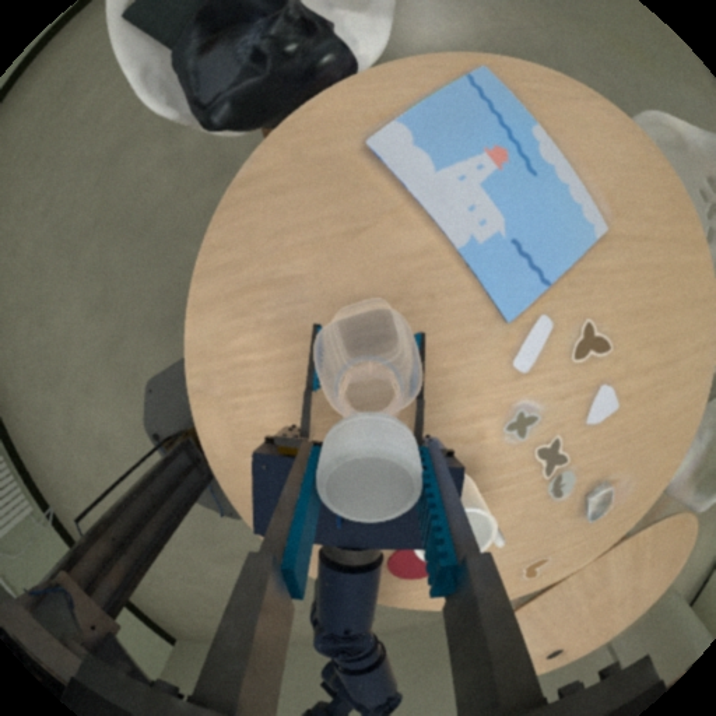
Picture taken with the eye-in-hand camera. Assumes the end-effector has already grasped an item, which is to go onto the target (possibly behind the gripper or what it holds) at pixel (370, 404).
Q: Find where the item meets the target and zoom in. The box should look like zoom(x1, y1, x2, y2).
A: zoom(280, 270, 500, 490)
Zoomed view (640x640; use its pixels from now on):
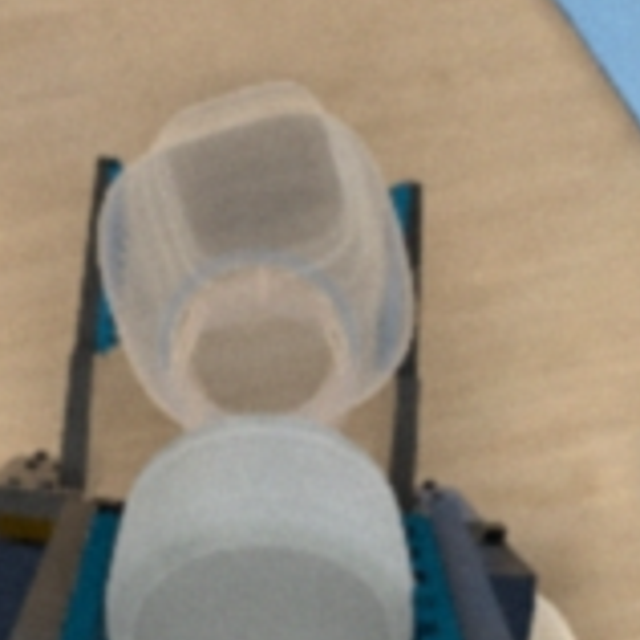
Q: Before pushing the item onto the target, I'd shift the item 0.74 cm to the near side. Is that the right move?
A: No. Tilt the item's back end 6° to the near side, pivoting on its leading end. Then make that move, and slide it straight on.
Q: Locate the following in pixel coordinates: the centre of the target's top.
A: [262, 391]
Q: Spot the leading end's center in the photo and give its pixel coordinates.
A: [261, 521]
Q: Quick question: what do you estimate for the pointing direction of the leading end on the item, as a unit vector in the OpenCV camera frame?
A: [0.03, -0.33, 0.94]
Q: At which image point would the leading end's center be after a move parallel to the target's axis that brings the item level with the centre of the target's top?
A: [260, 439]
